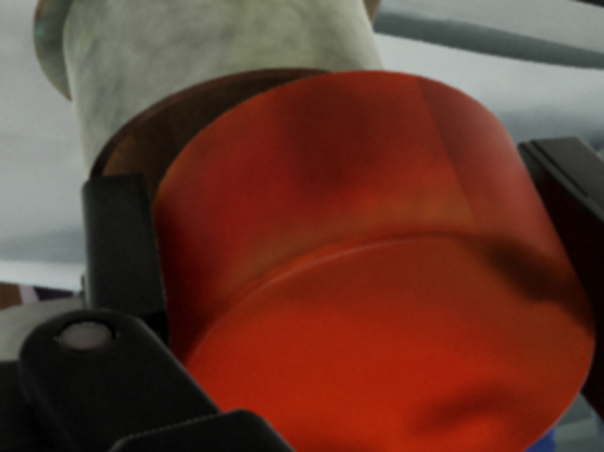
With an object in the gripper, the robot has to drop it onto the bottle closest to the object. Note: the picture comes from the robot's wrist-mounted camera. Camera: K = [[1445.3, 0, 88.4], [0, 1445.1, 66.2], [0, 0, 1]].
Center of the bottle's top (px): [247, 172]
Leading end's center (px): [334, 215]
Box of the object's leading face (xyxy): [148, 67, 521, 341]
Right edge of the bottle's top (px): [408, 130]
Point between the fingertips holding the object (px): [327, 225]
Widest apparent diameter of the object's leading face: 379 px
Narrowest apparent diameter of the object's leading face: 263 px
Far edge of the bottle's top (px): [272, 252]
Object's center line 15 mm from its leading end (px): [365, 314]
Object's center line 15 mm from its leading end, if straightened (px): [368, 331]
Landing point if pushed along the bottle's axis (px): [319, 162]
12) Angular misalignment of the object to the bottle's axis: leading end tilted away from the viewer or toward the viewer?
Away
